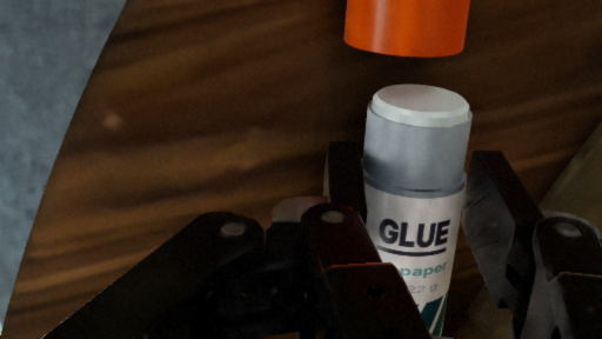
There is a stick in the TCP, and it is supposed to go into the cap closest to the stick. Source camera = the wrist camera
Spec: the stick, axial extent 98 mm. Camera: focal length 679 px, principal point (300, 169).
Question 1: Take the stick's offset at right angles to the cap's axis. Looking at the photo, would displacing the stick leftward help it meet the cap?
Yes
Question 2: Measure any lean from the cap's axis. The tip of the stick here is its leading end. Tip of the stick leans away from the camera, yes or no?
No
